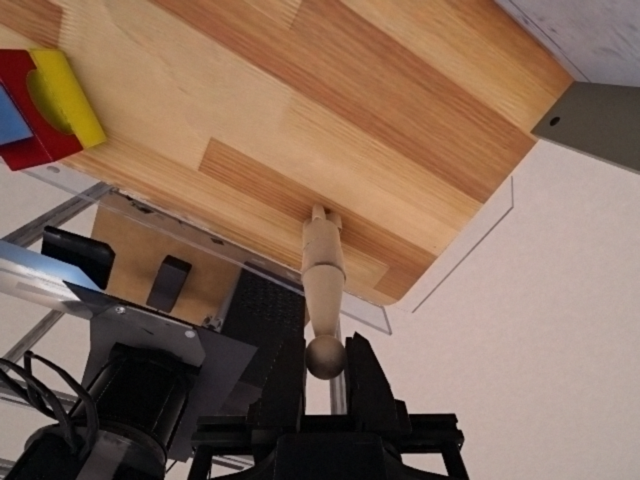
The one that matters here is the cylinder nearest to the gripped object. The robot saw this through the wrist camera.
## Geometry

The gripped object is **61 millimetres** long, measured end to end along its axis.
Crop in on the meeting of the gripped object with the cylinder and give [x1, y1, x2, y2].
[220, 190, 430, 400]
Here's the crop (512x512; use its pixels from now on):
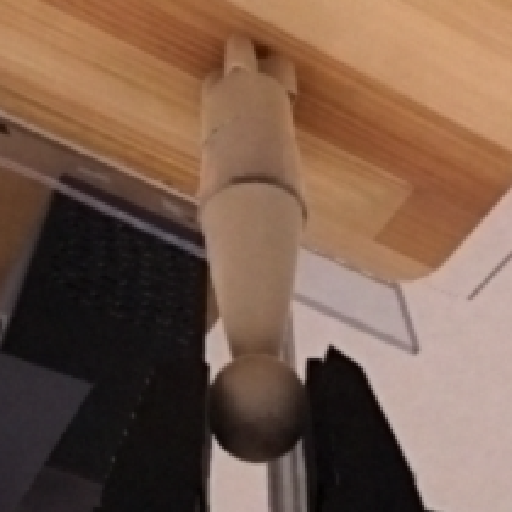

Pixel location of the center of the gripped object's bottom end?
(252, 218)

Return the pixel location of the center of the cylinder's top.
(253, 220)

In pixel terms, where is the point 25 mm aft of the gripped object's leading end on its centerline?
(254, 300)

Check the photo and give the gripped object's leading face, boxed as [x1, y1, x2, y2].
[201, 182, 302, 251]

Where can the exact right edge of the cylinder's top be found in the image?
(308, 218)

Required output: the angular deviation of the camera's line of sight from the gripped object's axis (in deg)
46.6

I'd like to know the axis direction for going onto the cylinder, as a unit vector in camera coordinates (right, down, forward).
[-0.01, -0.50, 0.87]

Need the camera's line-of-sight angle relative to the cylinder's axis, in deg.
36.9

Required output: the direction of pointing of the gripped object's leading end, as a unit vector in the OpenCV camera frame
[-0.01, -0.64, 0.77]

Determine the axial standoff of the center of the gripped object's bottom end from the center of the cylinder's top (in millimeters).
9.5

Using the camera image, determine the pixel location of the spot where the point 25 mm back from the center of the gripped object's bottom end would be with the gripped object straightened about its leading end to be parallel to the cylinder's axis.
(254, 287)

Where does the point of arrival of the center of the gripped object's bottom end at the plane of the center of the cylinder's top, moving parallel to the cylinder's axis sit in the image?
(251, 196)

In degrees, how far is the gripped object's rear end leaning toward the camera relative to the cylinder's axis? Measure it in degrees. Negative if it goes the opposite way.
-9.8

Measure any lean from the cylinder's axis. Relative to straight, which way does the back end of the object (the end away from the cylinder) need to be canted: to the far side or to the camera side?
Camera side

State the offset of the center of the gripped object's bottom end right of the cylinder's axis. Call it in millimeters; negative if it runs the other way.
-0.2

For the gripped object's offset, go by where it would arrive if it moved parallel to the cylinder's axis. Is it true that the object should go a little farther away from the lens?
Yes

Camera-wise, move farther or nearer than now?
Farther
